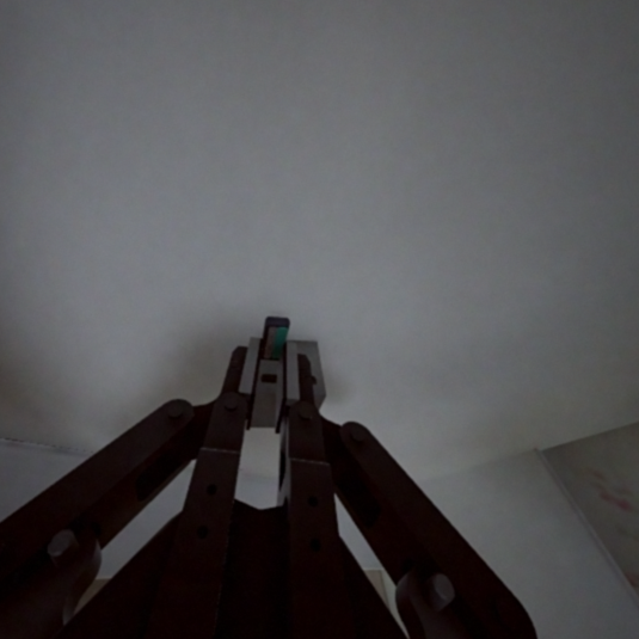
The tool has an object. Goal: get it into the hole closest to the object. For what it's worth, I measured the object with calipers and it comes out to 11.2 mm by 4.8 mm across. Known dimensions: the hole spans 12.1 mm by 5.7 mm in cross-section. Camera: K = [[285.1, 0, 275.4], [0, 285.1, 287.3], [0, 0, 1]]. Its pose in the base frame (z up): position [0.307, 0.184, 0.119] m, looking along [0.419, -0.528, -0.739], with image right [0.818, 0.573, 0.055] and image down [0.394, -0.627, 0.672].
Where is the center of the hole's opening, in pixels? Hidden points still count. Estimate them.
(270, 378)

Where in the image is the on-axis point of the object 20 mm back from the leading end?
(273, 339)

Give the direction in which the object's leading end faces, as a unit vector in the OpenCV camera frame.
[-0.11, 0.60, 0.79]

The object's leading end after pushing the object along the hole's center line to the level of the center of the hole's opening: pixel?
(265, 376)

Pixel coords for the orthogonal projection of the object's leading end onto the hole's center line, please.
(274, 358)

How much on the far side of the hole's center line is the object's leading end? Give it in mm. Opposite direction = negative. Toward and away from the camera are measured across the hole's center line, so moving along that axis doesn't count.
0.5

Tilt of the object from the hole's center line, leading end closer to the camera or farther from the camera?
farther

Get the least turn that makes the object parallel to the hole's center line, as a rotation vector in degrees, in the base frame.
[-10, -5, -1]

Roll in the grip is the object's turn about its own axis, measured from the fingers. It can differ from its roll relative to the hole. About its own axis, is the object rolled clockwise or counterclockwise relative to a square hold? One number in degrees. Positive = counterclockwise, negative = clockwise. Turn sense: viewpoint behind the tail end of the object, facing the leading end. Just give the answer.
4

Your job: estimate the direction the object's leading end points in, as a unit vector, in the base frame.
[0.48, -0.86, -0.19]

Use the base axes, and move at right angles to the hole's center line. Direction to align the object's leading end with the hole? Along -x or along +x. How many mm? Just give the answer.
2.5 mm +x

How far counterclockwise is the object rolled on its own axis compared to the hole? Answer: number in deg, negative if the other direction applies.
-2

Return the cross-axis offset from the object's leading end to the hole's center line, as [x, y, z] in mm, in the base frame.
[2.5, 1.3, 1.1]
